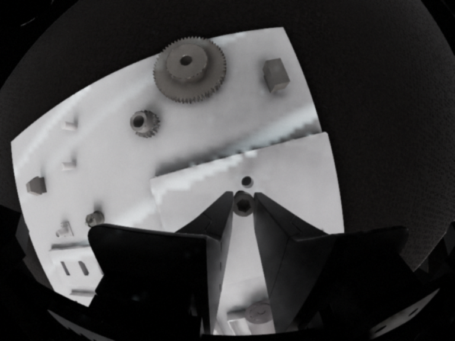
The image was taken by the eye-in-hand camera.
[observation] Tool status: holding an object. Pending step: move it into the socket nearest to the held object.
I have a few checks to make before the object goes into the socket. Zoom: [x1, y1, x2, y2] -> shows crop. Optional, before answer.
[200, 130, 300, 230]
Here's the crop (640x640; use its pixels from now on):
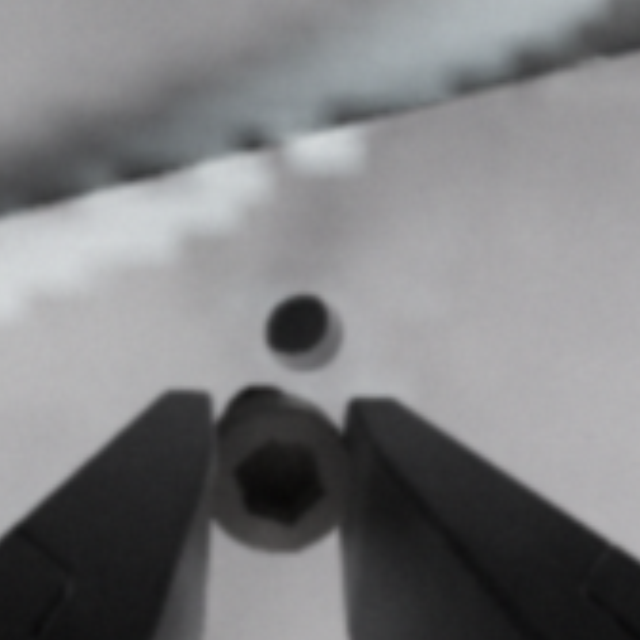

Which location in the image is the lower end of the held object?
(260,422)

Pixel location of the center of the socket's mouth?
(304,332)

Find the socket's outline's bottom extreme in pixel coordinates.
(304,370)

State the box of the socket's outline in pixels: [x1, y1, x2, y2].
[266, 294, 342, 370]

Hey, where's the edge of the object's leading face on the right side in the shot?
(299,422)

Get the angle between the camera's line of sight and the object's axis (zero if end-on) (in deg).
11

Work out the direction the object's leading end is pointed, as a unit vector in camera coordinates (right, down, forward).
[0.01, -0.04, 1.00]

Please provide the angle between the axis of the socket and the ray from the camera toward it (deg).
9

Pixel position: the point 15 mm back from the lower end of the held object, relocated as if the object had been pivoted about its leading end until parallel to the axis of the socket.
(271,452)

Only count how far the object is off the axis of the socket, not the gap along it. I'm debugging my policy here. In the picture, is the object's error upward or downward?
Downward

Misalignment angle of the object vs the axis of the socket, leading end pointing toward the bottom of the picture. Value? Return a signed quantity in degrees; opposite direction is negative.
1

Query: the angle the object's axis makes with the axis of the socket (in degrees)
1
